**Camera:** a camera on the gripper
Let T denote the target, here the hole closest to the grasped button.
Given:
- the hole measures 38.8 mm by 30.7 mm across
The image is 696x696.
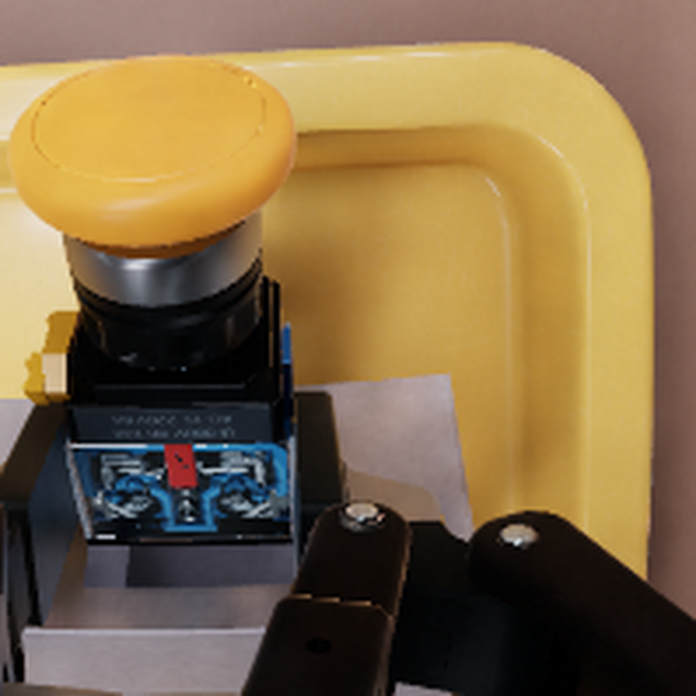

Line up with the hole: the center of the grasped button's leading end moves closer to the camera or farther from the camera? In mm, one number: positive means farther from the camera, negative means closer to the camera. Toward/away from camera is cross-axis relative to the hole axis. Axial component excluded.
-4.3
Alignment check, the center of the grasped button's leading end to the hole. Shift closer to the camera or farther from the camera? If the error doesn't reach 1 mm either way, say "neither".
closer
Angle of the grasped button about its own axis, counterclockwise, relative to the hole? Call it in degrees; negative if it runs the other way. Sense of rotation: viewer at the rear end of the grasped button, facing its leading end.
1
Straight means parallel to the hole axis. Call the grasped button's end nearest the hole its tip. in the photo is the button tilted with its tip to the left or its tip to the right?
left
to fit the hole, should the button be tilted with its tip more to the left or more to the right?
right
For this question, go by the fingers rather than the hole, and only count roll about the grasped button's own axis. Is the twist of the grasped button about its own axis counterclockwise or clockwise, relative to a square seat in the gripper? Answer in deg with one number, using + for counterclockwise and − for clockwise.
1
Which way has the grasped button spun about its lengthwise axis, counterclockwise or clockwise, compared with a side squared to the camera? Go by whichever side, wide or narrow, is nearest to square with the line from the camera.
clockwise
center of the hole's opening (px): (198, 516)
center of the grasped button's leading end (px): (195, 483)
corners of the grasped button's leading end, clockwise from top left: (104, 427), (294, 424), (298, 544), (87, 545)
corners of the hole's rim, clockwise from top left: (103, 454), (305, 445), (308, 583), (82, 588)
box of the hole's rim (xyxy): [82, 445, 308, 588]
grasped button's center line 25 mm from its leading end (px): (182, 389)
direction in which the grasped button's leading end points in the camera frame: [0.05, 0.85, 0.52]
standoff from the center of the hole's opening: 3.9 mm
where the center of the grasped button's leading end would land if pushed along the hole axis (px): (199, 496)
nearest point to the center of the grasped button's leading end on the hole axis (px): (195, 503)
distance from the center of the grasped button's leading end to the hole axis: 4.4 mm
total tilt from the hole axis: 4 deg
